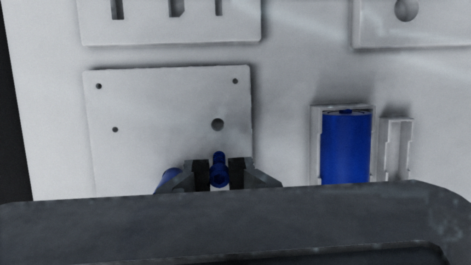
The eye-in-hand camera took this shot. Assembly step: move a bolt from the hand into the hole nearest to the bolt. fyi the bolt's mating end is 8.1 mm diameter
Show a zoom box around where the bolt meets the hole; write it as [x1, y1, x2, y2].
[150, 100, 260, 210]
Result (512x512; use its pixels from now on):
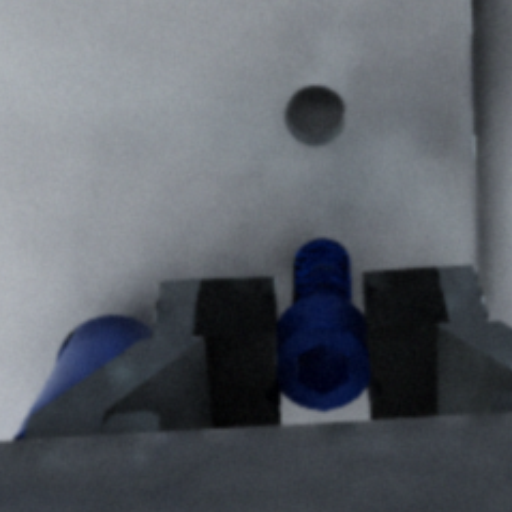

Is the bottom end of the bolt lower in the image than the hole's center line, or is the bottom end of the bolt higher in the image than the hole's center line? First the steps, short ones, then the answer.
Leading end at x=321, y=261, hole at x=315, y=115
Gap along the axis ≈ 9.4 mm
Pushed straight in, it lands at x=321, y=246
Its miss has a component of 130.2 px down in the image
Scale that way ≈ 6.57 px/mm
Offset = 130.2 / 6.57 = 19.8 mm
=> lower

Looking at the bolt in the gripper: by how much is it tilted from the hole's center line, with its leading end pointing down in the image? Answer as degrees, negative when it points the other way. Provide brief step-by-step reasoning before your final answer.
Leading end at x=321, y=261
20 mm back along its center line: x=322, y=335
If it were straight, that would be at x=322, y=299
The difference has a component of 36.7 px down in the image
At about 7.42 px/mm, that's 36.7 / 7.42 = 4.9 mm
Its back end leans asin(4.9 / 20) = 14° that way, so its leading end points up in the image
=> -14

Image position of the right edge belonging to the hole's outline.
x=346, y=115

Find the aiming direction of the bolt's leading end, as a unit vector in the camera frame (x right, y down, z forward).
[-0.06, -0.41, 0.91]

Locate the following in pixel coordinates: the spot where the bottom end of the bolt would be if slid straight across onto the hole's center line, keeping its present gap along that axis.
x=316, y=125
